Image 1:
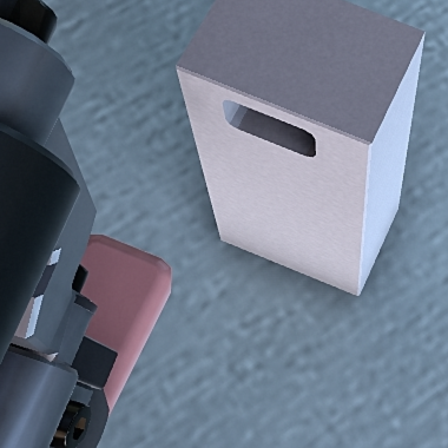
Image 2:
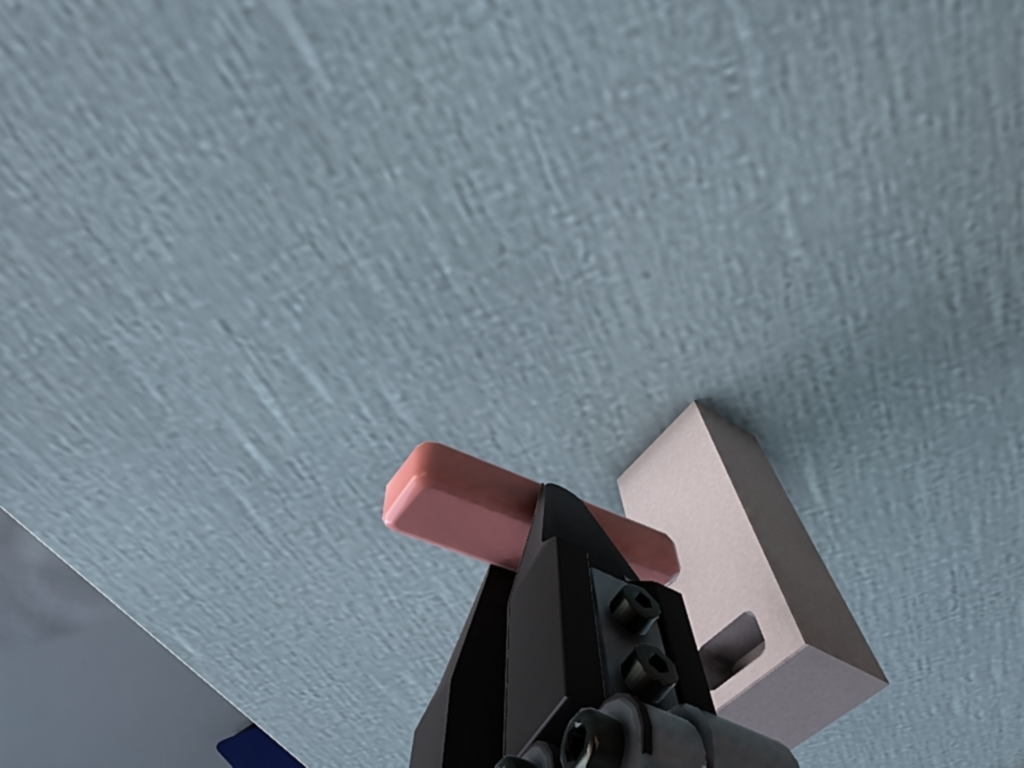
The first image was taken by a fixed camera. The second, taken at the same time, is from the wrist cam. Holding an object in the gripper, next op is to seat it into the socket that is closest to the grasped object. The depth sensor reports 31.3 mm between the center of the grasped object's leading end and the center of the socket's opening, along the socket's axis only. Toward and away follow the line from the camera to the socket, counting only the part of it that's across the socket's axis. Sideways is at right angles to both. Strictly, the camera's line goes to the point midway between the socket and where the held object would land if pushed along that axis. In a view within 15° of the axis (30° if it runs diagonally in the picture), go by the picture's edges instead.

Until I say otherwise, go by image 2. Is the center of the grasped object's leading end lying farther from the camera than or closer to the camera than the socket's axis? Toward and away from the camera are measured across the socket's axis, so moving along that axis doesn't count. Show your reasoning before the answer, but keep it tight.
Image 2: leading end at [656, 576], socket at [729, 650]
Image 1: leading end at [133, 252], socket at [269, 129]
Let g be the gap along the axis, d the offset away from image 2's camera, and s the offset downward in image 2
s ≈ -7.4 mm
In image 2 it looks 17.5 mm out along the axis: 0.73 g + 0.68 d + 0.02 s = 17.5
In image 1 it looks -10.6 mm across the axis (right is positive): 0.79 d + 0.61 s = -10.6
Solving: g = 31.4 mm, d = -7.7 mm
Answer: Closer
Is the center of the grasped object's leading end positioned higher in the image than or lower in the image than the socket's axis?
Higher
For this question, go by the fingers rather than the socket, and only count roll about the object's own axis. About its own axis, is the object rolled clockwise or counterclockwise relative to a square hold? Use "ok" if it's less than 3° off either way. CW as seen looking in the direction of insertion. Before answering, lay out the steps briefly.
Across its leading end, its midline runs from [652, 557] to [660, 596]
Square in the fingers, that would run from [649, 560] to [664, 592]
So it's rolled about 14° clockwise
Answer: Clockwise
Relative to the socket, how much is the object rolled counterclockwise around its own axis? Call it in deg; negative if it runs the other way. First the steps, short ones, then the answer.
Across its leading end, its midline runs from [652, 557] to [660, 596]
Matched to the socket, that would run from [650, 558] to [662, 594]
So it's rolled about 7° clockwise
Answer: -7
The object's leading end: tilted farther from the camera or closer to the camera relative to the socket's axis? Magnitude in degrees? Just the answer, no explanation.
Farther, 1°
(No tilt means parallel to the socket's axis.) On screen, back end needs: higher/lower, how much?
Higher, 5°
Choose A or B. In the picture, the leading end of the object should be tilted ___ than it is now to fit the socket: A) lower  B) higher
A
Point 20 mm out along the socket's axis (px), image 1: [220, 221]
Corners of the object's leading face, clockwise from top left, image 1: [89, 224], [176, 260], [175, 278], [92, 244]
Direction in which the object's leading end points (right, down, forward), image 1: [0.30, -0.79, 0.53]
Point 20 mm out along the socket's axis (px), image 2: [662, 619]
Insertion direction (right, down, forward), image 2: [0.82, 0.46, 0.34]
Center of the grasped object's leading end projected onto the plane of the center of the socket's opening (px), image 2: [765, 629]
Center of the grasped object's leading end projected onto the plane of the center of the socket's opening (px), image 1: [217, 105]
